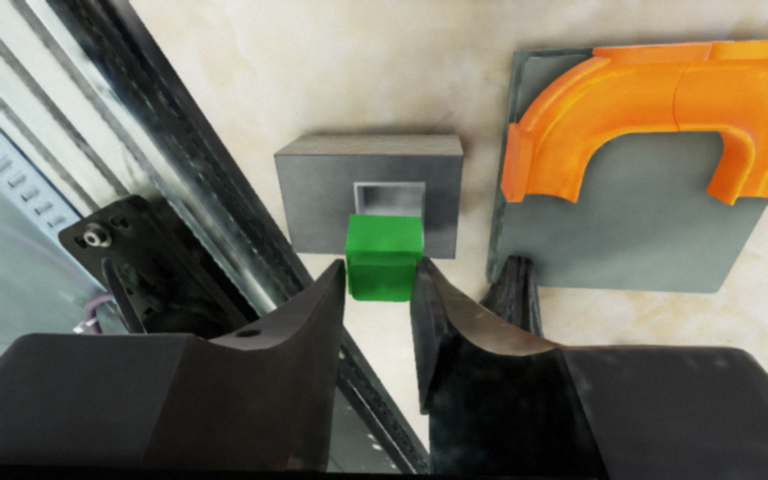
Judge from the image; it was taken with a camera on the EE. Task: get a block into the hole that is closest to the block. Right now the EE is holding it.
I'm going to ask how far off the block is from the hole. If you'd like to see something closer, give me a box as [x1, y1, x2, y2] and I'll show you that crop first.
[320, 140, 470, 290]
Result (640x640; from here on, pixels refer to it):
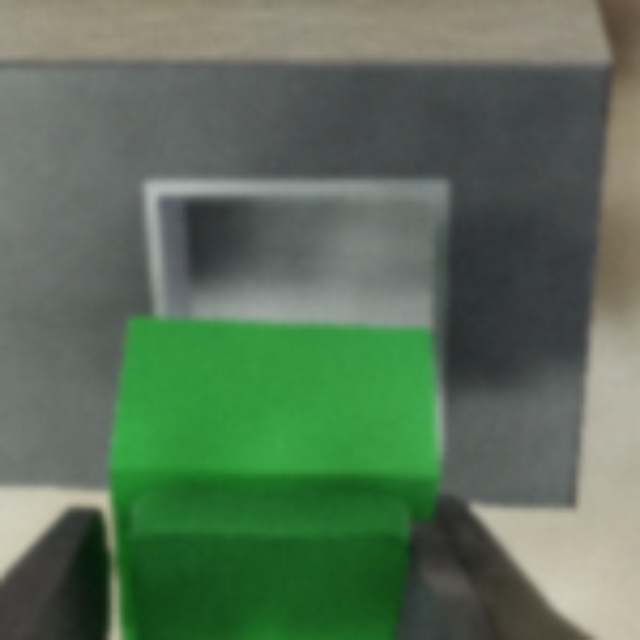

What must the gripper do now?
Swing the block's rear end 10.3 degrees left and 17.1 degrees toward the camera, pivoting on its leading end. Turn it 5.5 degrees counterclockwise, as seen from its rear end. Move the block 3 mm toward the camera. Then push it straight in.

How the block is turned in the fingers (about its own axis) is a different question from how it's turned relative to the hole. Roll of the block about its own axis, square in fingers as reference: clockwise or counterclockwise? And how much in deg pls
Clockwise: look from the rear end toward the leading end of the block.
3.0 degrees clockwise

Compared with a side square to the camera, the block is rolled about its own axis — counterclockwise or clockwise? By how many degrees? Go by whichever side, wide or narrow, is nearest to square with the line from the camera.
2.0 degrees clockwise

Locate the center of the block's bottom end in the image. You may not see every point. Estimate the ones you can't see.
(273, 424)

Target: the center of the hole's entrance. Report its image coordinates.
(298, 328)

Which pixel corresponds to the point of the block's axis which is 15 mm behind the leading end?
(272, 538)

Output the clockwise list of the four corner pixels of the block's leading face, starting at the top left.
(128, 310), (431, 321), (396, 521), (138, 513)

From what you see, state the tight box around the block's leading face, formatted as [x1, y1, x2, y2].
[128, 310, 431, 521]

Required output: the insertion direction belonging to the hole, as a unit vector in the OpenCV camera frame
[0.13, -0.49, 0.86]

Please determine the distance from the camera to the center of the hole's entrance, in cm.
16.5 cm

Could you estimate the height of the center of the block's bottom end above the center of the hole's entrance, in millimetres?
17

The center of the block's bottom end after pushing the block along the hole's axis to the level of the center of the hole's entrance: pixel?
(292, 351)
